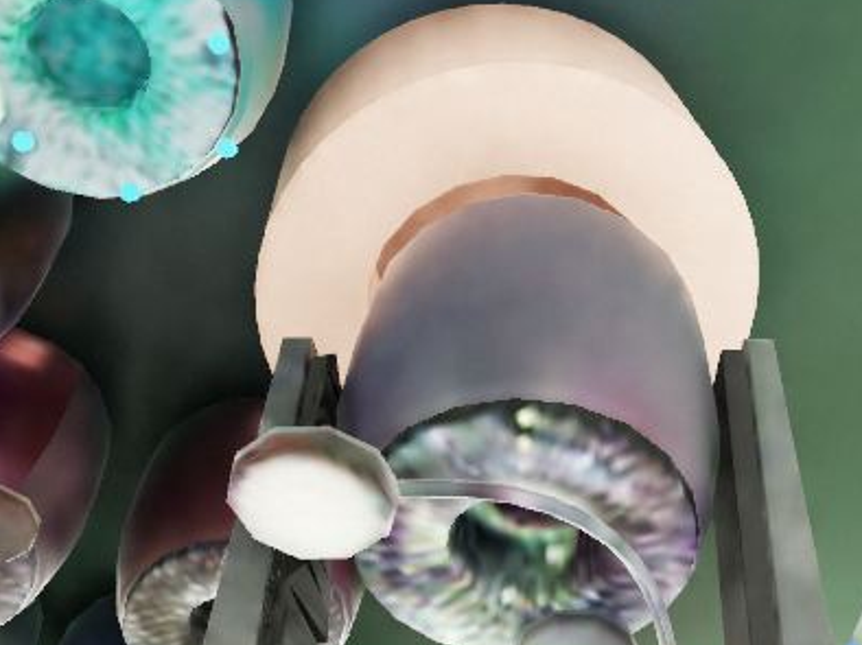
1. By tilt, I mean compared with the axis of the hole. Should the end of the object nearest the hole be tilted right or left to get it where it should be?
left
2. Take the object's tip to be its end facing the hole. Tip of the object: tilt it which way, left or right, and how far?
8.4° to the left
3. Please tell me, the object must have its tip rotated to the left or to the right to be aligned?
To the left.
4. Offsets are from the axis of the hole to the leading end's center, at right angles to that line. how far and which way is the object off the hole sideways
2.7 mm right
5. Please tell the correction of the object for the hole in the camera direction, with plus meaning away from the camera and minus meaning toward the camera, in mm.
+9.2 mm
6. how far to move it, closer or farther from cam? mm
farther, 9.2 mm
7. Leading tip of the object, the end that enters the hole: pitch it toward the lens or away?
Away
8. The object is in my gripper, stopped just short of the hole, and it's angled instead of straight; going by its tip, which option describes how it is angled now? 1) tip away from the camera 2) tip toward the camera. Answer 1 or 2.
2
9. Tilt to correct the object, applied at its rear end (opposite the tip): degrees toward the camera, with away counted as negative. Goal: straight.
3.3°
